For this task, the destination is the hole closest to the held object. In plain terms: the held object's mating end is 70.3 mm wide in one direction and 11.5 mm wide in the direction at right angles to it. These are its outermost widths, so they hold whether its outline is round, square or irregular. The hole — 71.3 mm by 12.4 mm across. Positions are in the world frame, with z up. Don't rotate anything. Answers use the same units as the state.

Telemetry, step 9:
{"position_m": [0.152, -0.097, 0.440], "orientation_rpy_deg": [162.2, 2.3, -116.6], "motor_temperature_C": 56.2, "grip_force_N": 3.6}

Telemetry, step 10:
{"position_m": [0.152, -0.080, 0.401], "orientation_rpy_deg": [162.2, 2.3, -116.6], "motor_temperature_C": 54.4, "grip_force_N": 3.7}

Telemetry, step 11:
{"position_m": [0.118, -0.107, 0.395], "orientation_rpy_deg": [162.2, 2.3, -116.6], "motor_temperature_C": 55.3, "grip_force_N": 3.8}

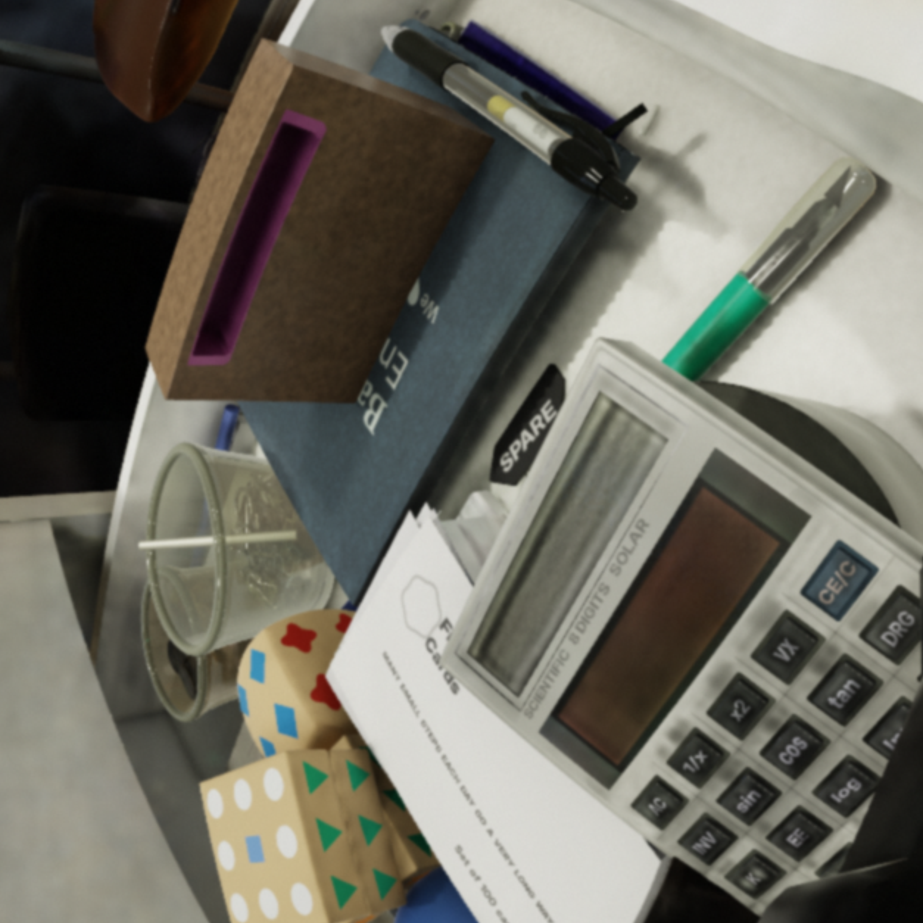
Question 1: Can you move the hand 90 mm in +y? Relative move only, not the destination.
[0.000, 0.090, 0.000]
